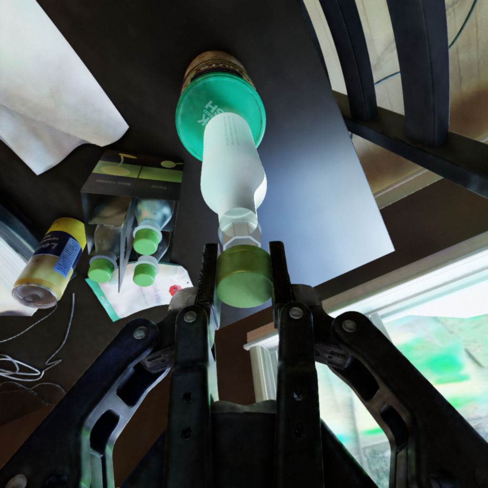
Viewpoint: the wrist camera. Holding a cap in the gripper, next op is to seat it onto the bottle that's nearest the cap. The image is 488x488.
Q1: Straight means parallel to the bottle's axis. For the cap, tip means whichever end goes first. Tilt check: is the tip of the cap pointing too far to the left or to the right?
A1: right
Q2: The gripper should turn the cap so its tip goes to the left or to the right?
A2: So the tip goes to the left.
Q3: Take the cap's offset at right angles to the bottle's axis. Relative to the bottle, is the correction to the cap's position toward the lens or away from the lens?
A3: Away from the lens
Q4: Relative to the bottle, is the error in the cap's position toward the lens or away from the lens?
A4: Toward the lens
